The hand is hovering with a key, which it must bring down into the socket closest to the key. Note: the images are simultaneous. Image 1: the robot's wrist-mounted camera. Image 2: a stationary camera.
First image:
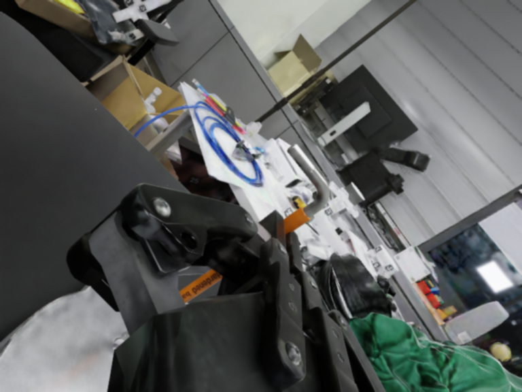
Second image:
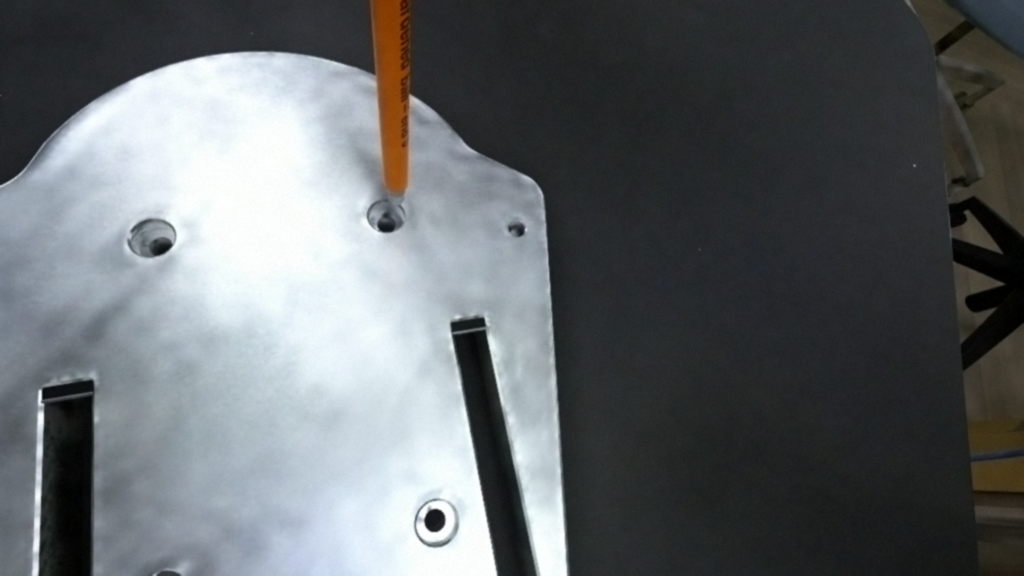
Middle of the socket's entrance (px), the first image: (121, 347)
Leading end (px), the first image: (123, 337)
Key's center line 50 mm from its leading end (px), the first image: (179, 299)
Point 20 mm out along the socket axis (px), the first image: (143, 332)
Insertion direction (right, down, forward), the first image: [-0.77, 0.57, 0.28]
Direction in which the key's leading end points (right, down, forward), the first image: [-0.76, 0.56, 0.32]
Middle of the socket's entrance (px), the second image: (386, 216)
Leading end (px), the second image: (396, 200)
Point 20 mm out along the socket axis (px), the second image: (386, 186)
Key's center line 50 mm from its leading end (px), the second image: (393, 99)
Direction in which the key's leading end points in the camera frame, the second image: [-0.19, 0.35, 0.92]
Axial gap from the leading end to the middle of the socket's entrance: 5.4 mm
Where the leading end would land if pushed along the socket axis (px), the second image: (396, 208)
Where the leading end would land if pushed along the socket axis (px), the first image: (118, 341)
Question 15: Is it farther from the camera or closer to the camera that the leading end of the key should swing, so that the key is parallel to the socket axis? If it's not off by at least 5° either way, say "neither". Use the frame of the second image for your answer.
neither
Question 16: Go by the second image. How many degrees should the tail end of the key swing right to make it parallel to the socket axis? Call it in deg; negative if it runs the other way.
2
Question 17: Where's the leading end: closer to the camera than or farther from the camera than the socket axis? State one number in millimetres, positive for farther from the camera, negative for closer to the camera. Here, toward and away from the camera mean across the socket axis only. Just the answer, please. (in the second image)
3.3
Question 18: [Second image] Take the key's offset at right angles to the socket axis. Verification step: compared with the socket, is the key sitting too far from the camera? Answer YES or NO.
YES
